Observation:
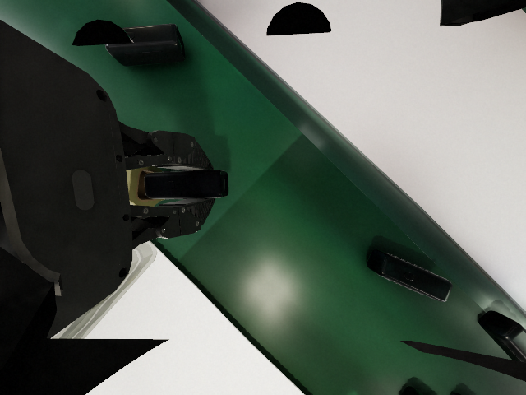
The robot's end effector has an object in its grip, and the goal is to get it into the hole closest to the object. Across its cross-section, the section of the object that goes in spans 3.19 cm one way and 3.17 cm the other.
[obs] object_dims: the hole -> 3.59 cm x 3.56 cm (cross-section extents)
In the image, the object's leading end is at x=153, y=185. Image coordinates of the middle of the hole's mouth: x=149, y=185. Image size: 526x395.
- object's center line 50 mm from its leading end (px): x=189, y=184
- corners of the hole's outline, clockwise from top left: x=140, y=168, x=160, y=173, x=157, y=199, x=136, y=199
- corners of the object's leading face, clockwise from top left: x=142, y=173, x=161, y=175, x=163, y=196, x=144, y=197
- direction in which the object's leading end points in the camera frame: [-0.98, 0.01, 0.18]
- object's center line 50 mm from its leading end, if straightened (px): x=193, y=190
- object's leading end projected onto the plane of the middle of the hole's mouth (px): x=149, y=185

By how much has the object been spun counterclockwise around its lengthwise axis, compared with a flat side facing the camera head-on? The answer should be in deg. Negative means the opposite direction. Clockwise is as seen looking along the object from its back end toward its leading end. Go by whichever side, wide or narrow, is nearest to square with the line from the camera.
-1

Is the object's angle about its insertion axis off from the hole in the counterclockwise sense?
Yes.

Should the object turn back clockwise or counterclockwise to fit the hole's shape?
clockwise

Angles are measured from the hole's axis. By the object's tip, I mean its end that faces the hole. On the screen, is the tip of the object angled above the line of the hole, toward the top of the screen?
No

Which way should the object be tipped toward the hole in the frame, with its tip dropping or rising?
rising

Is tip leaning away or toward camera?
away

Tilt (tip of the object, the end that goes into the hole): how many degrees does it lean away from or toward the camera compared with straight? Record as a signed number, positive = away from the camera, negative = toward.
10°
